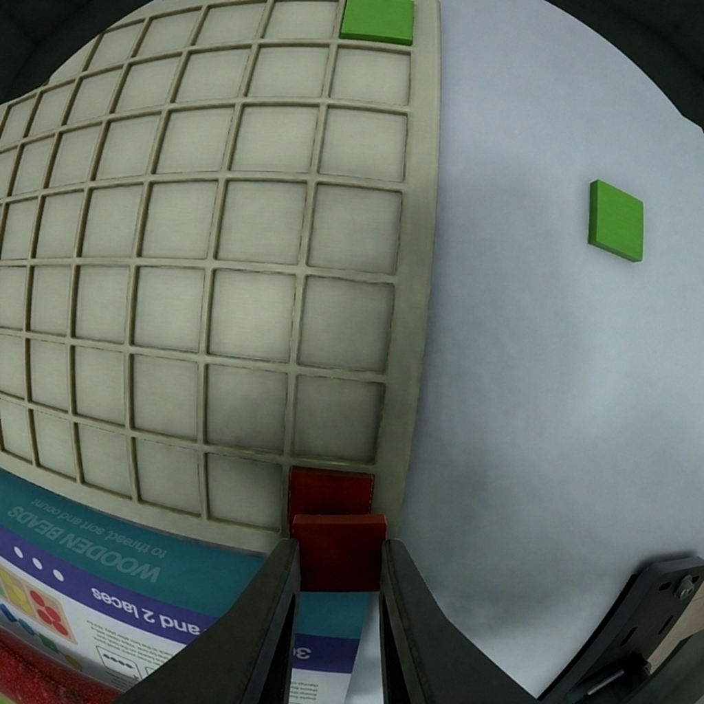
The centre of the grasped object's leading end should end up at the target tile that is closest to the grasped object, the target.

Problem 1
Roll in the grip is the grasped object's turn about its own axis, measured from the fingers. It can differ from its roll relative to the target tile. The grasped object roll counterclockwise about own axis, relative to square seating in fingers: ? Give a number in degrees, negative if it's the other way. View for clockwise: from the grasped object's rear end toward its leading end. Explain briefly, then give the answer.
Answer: Across its leading end, its midline runs from [297, 549] to [383, 549]
Square in the fingers, that would run from [297, 548] to [383, 550]
So it's rolled about 2° counterclockwise
Answer: 2
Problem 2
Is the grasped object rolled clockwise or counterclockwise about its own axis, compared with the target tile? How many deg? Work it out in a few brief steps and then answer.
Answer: Across its leading end, its midline runs from [297, 549] to [383, 549]
Matched to the target tile, that would run from [297, 546] to [383, 552]
So it's rolled about 5° counterclockwise
Answer: counterclockwise, 5 deg
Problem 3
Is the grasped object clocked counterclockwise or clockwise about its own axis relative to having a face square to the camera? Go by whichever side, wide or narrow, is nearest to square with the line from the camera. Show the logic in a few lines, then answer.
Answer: Across its leading end, its midline runs from [297, 549] to [383, 549]
Square to the camera, that would run from [297, 548] to [383, 550]
So it's rolled about 2° counterclockwise
Answer: counterclockwise
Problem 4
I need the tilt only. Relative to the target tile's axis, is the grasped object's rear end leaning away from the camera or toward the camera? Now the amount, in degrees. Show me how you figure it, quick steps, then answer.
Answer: If it were straight, the grasped object would be seen about 37° from end-on
It's seen about 35° from end-on
Its rear end leans 37 - 35 = 2° toward the camera, so its leading end points away from the camera
Answer: toward, 2 deg
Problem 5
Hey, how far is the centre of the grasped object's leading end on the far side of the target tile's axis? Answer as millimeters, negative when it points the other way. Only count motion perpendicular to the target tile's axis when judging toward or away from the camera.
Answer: 6.7
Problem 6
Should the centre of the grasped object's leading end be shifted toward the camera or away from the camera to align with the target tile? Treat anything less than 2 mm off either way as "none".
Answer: toward
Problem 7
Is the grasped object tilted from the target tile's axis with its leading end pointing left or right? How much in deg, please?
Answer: 0 deg
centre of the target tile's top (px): [329, 510]
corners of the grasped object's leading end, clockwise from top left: [294, 513], [384, 513], [382, 580], [300, 581]
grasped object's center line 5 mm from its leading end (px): [340, 560]
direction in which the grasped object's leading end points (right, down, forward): [-0.02, -0.06, 1.00]
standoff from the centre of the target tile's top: 11.8 mm
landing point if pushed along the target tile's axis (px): [341, 529]
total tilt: 2 deg
